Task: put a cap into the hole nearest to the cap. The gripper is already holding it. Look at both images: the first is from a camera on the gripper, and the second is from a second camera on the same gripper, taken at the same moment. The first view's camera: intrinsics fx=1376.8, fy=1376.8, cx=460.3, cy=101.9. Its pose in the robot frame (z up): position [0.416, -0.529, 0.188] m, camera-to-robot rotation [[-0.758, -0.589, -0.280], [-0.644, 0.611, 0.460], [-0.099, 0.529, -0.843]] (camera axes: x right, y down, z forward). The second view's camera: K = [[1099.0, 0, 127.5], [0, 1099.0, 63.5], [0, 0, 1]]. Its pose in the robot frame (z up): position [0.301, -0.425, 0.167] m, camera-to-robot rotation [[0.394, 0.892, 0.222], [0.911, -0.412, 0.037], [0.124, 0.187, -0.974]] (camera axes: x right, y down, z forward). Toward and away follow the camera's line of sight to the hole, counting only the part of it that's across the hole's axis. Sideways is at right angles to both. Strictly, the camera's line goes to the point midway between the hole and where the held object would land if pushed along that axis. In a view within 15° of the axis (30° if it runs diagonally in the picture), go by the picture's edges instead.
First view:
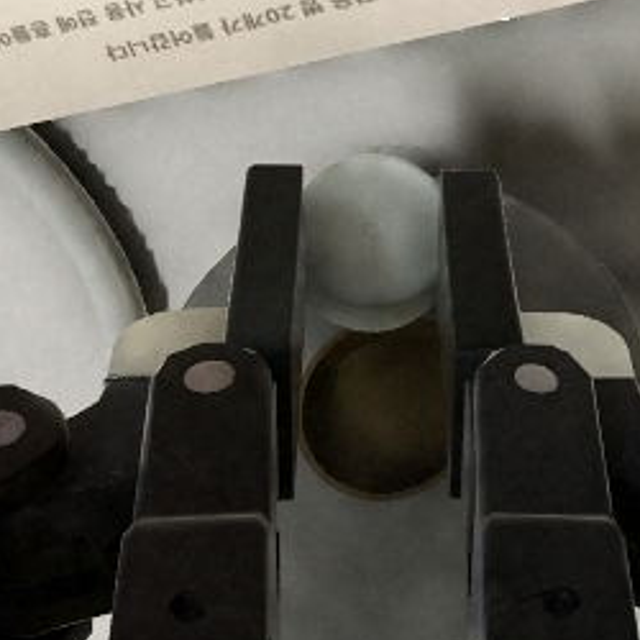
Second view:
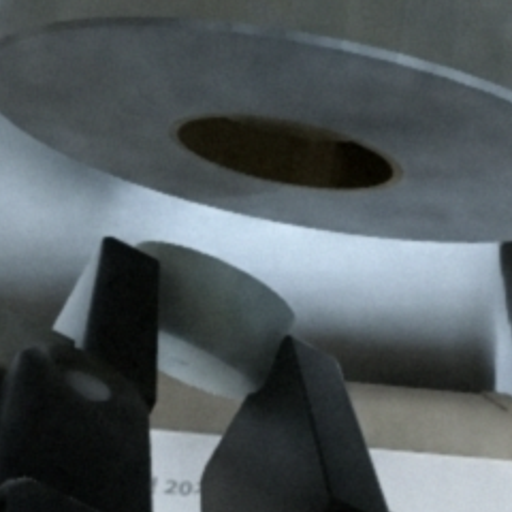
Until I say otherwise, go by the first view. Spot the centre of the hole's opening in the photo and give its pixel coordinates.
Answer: (387, 404)
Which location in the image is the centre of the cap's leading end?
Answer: (372, 254)
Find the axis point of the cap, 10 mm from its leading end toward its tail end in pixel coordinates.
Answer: (373, 227)
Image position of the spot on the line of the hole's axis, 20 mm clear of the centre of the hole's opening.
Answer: (354, 352)
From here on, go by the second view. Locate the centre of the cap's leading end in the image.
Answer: (212, 286)
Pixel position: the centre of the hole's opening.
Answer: (283, 155)
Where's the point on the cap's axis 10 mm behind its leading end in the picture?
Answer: (180, 360)
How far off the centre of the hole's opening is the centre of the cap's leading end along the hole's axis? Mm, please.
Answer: 14 mm
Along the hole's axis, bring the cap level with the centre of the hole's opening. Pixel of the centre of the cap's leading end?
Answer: (233, 179)
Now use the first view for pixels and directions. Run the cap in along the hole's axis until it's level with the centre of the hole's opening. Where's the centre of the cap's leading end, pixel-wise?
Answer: (393, 294)
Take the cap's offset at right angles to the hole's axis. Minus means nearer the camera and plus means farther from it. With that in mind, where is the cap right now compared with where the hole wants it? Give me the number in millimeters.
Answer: +14 mm
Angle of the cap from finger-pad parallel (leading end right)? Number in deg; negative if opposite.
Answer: -1
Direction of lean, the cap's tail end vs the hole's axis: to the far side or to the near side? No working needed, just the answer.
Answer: near side
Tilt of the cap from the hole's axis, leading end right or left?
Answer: left
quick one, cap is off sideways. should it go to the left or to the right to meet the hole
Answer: to the left
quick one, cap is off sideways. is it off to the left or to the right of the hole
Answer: to the right
